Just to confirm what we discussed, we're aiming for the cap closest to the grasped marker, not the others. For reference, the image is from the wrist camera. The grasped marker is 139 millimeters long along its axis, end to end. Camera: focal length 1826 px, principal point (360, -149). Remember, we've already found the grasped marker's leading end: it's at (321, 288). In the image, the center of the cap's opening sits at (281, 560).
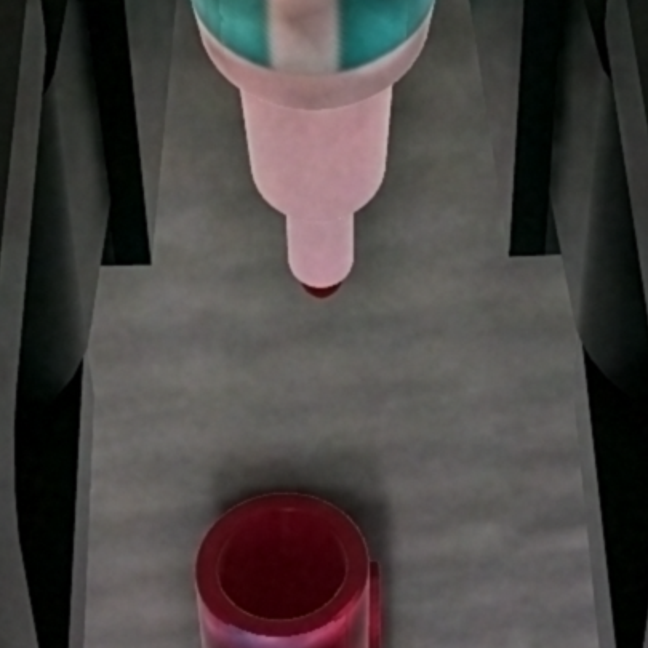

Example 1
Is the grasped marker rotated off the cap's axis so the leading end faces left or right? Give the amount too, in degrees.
0°
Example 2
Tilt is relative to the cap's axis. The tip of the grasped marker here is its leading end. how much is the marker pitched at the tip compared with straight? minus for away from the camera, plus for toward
-17°
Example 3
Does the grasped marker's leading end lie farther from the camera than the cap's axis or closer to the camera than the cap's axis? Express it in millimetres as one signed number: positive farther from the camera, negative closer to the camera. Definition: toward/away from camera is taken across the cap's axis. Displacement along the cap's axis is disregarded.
2.5
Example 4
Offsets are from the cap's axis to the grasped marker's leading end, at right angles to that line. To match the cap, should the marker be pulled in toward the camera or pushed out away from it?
Pulled in
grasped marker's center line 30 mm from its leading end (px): (315, 77)
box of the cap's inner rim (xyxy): [217, 508, 345, 616]
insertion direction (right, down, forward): [0.01, 0.86, 0.51]
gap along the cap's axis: 30.3 mm
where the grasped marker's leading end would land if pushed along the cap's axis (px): (328, 535)
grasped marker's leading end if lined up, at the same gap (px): (270, 312)
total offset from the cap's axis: 4.9 mm
